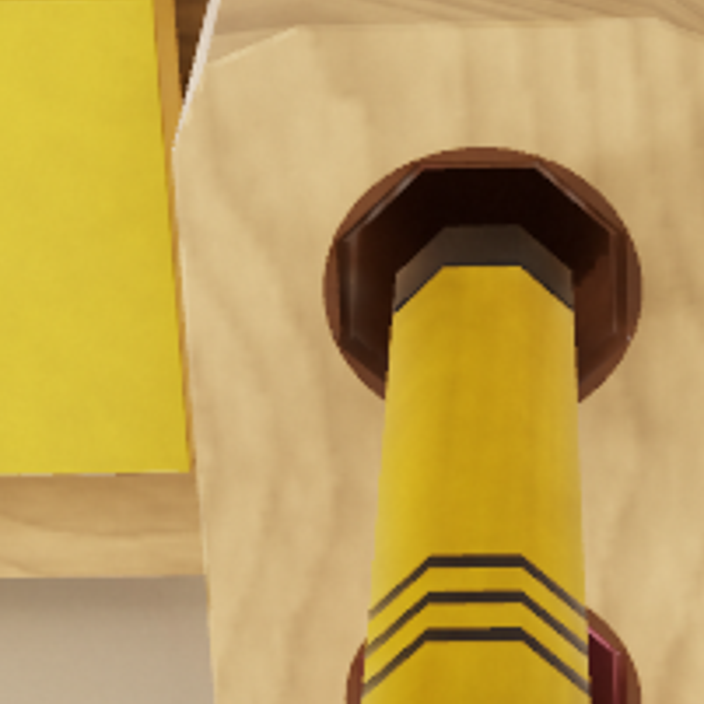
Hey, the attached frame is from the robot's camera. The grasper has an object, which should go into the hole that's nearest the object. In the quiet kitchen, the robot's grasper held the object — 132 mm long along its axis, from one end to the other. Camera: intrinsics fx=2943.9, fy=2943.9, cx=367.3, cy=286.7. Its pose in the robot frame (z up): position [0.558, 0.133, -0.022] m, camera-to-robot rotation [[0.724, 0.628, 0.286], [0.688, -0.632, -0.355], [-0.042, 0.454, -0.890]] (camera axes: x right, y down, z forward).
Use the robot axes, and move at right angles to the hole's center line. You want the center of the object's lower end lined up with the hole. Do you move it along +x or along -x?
+x

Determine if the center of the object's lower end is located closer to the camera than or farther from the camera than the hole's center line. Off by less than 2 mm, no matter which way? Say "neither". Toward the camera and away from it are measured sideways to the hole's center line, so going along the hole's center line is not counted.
neither

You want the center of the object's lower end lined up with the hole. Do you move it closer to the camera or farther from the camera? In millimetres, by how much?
farther, 1.5 mm

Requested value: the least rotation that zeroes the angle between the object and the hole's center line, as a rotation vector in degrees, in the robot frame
[1, 1, 0]

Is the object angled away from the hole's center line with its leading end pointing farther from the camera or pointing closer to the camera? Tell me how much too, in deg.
farther, 1°

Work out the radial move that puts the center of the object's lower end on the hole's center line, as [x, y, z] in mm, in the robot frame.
[0.9, -1.2, 0.0]

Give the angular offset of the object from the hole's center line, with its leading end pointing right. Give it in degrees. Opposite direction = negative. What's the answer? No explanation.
0

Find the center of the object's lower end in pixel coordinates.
x=484, y=299

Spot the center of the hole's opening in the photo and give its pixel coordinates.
x=482, y=292

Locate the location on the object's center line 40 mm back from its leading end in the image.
x=479, y=581

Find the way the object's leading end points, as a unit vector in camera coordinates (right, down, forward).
[0.04, -0.44, 0.90]

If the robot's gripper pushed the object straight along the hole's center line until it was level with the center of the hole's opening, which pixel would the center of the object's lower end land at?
x=485, y=274

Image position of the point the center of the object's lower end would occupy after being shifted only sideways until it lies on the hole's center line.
x=482, y=316

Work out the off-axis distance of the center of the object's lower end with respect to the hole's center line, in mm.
1.5 mm

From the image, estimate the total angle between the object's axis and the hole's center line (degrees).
1°
